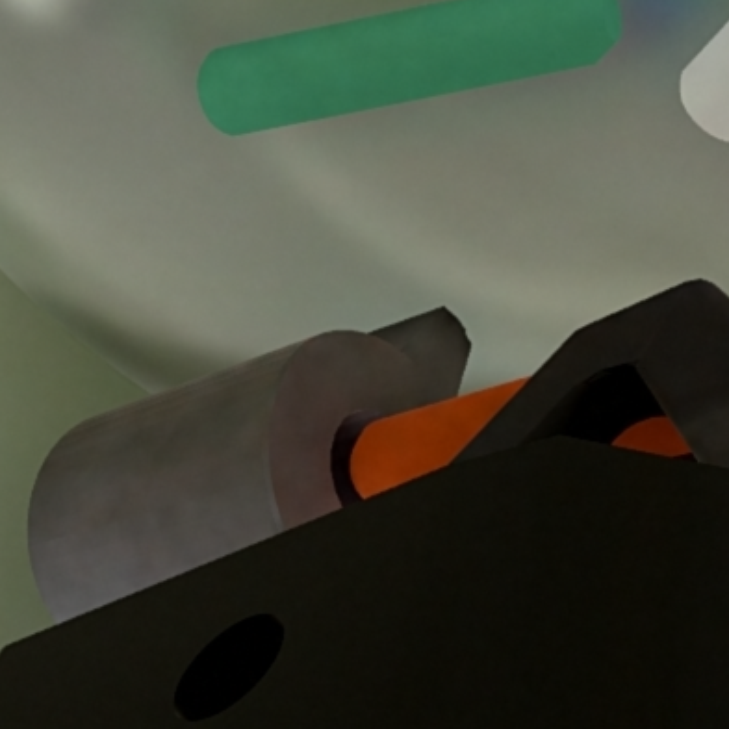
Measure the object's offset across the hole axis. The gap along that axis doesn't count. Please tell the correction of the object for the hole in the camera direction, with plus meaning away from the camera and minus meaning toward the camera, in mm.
+2.2 mm

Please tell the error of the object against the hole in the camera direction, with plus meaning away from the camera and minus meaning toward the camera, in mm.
-2.2 mm
